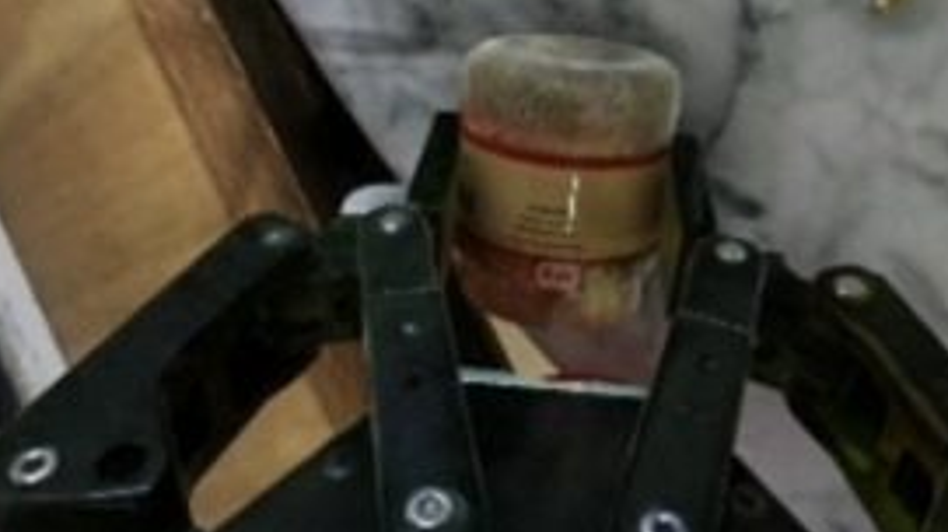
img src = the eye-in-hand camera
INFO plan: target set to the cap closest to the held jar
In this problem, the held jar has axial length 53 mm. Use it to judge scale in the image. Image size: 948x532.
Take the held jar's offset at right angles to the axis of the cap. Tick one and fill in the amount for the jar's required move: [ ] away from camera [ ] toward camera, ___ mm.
Away from camera, 3.2 mm
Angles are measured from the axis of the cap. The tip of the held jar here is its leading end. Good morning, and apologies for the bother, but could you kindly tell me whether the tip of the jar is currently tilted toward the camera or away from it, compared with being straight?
Away
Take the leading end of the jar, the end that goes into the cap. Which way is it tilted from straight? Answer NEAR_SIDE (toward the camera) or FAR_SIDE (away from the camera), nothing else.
FAR_SIDE
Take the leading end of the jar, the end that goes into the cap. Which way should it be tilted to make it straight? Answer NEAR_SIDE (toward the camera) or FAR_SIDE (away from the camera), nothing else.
NEAR_SIDE
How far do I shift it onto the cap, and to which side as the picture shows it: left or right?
14.0 mm to the right
